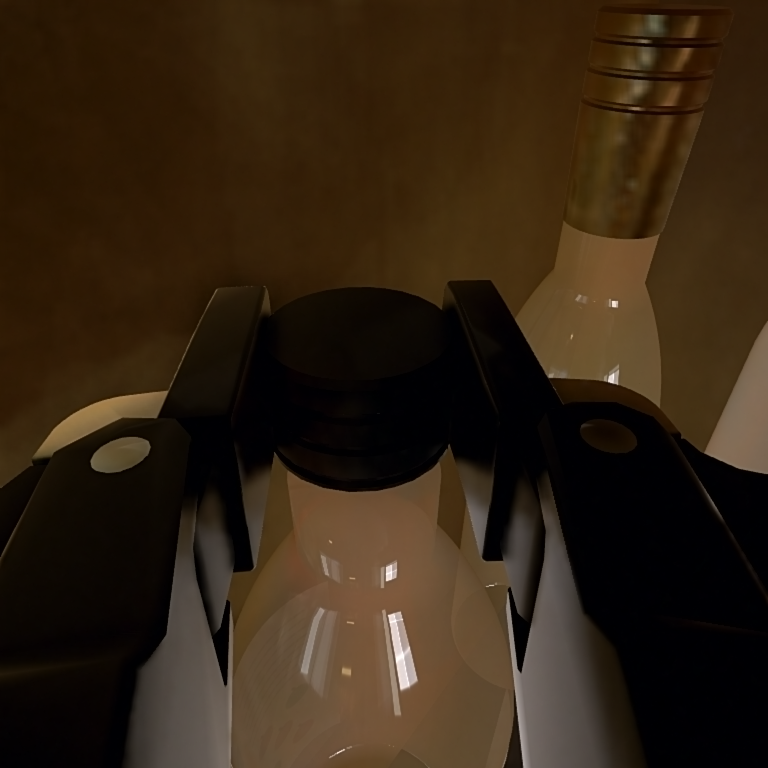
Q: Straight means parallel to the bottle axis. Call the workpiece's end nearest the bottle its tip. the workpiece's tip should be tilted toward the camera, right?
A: no

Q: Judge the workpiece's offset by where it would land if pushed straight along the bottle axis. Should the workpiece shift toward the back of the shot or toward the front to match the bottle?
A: Toward the front

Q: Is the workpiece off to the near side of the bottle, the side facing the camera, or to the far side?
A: far
